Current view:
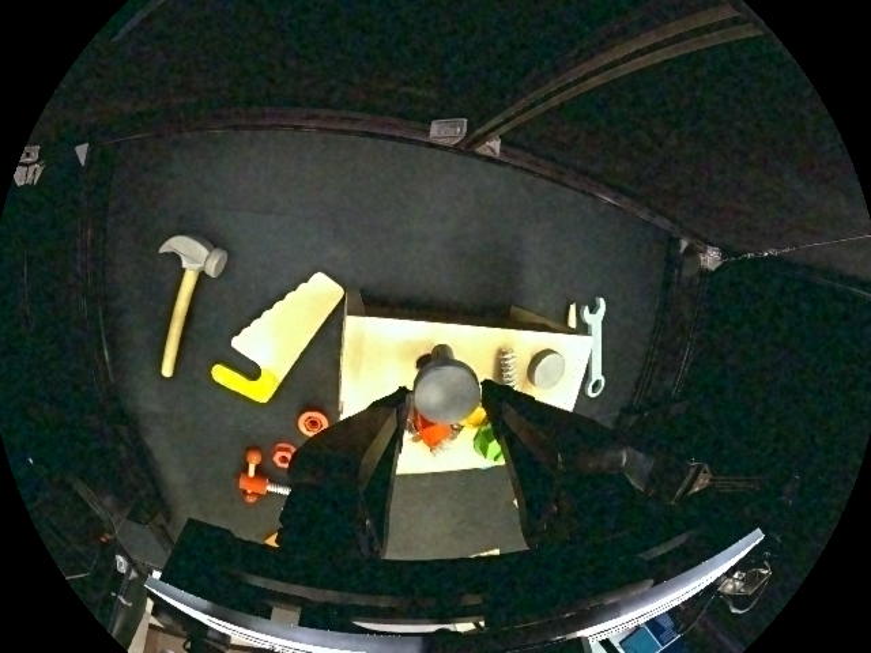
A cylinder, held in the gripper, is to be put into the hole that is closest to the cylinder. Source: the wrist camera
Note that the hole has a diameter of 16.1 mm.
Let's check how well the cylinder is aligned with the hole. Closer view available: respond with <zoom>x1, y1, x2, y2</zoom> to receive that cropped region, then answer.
<zoom>390, 260, 530, 400</zoom>
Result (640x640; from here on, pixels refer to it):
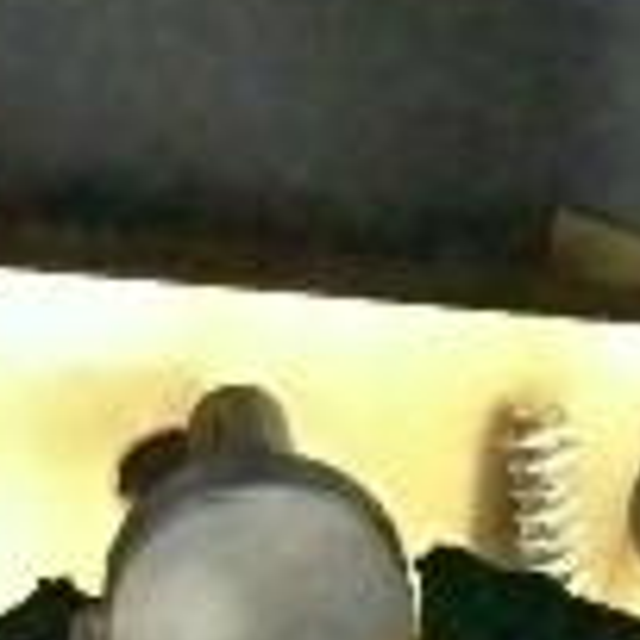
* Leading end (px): (238, 429)
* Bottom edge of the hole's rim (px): (170, 531)
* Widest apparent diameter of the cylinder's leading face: 103 px
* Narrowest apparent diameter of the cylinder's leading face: 93 px
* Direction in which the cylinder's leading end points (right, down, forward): [-0.02, -0.30, 0.96]
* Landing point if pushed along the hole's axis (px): (213, 403)
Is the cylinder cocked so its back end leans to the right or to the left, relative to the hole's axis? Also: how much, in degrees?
Left, 15.9 degrees
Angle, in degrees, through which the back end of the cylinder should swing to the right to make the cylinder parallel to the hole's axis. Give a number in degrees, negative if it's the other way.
15.9
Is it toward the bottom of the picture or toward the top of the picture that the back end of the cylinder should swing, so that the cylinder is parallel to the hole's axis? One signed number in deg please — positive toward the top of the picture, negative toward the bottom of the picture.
1.2
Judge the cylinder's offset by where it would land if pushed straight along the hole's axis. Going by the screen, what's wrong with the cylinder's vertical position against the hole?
It's high
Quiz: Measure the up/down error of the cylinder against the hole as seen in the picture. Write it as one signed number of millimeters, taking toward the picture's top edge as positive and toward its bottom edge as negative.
+11.5 mm
